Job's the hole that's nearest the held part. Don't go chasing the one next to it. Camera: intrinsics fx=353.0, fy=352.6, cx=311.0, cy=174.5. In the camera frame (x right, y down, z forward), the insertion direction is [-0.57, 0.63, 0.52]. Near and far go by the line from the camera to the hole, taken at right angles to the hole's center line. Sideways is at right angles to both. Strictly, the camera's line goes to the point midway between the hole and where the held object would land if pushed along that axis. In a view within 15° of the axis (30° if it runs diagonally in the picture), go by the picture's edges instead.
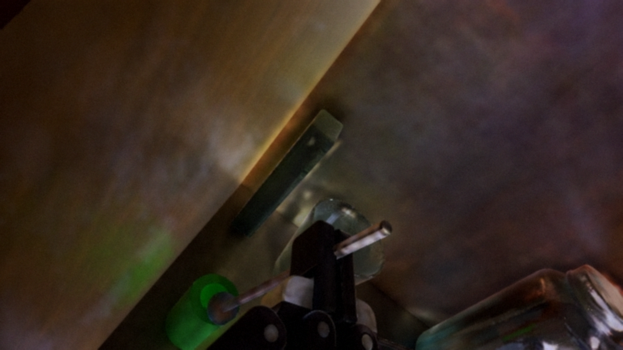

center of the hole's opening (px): (216,298)
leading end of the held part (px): (222,308)
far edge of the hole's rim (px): (226,288)
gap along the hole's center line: 4 mm
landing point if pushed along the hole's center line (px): (218,311)
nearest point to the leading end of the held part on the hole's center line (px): (219,295)
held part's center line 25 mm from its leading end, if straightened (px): (241,289)
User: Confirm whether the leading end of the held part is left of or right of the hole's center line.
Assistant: right
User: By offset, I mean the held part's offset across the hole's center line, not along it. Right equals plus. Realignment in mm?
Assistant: -7 mm
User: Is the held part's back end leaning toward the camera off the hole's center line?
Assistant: yes
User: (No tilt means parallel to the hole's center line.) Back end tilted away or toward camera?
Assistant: toward
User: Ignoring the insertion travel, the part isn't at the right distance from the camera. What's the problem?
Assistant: It's too close to the camera.
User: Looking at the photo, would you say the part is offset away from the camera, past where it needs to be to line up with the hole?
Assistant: No
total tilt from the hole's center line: 13°
